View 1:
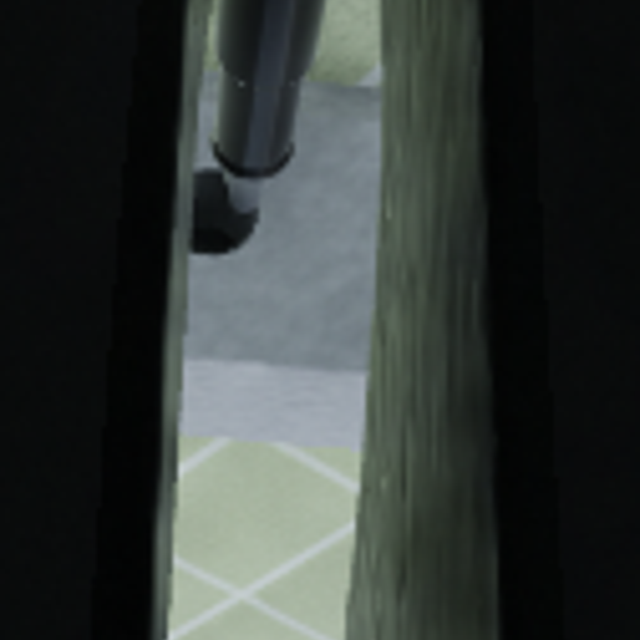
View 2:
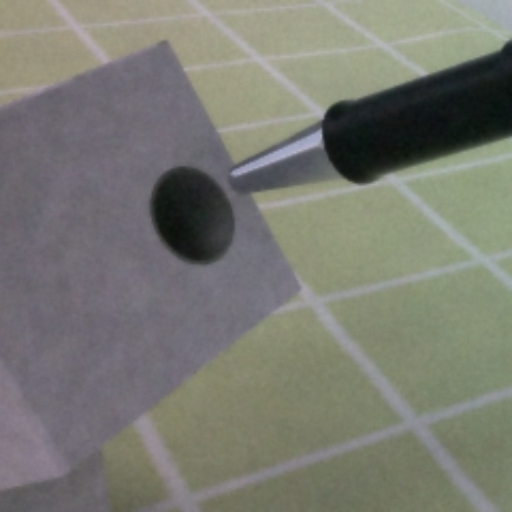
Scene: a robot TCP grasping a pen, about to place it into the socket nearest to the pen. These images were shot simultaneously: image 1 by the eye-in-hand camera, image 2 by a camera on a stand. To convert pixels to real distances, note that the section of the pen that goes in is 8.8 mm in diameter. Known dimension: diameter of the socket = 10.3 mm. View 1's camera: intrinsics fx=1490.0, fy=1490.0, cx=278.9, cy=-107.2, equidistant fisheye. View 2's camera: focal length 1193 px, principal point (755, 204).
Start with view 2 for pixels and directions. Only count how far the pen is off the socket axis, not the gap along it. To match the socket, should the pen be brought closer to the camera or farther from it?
Farther
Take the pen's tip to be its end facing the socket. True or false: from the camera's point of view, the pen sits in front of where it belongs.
True
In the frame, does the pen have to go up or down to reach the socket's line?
It has to go down in the frame.
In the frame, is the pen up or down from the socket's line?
It's up from the line in the frame.
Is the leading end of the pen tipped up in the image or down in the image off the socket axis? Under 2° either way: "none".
none
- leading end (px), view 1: (244, 200)
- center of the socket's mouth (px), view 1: (210, 211)
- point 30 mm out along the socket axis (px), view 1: (223, 102)
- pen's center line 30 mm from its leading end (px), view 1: (261, 76)
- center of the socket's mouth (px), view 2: (193, 215)
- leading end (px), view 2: (237, 180)
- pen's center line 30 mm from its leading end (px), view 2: (472, 105)
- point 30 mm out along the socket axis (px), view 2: (405, 148)
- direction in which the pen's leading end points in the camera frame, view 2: [-0.91, 0.23, 0.36]
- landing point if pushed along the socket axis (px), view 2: (159, 206)
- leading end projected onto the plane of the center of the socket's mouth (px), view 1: (238, 236)
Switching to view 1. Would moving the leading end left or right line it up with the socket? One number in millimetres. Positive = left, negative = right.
3.7
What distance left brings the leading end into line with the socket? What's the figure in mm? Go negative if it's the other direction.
3.7
